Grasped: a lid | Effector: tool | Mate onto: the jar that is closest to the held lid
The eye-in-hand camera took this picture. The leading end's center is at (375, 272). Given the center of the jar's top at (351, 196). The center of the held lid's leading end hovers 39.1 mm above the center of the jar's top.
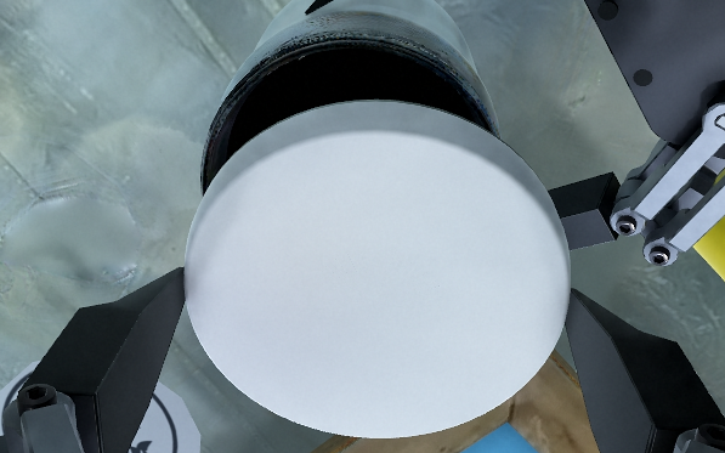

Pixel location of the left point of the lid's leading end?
(191, 261)
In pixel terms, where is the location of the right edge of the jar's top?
(505, 205)
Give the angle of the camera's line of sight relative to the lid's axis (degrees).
35
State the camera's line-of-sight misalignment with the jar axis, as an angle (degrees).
21
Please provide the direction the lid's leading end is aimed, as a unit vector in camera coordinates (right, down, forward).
[0.06, -0.54, 0.84]
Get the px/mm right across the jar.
3.6
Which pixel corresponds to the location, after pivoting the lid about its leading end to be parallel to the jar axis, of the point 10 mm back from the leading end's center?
(374, 292)
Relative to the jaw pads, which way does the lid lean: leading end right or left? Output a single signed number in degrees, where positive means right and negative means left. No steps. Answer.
0
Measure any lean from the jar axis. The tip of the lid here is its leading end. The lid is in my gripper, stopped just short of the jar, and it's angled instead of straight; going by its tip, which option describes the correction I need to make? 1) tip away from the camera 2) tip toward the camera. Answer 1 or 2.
1
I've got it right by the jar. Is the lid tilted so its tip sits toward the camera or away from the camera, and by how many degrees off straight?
Tip toward the camera, 9°
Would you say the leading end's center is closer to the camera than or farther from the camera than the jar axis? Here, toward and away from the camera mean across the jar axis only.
Farther
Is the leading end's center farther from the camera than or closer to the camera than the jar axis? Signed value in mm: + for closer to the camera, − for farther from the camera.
-3.9
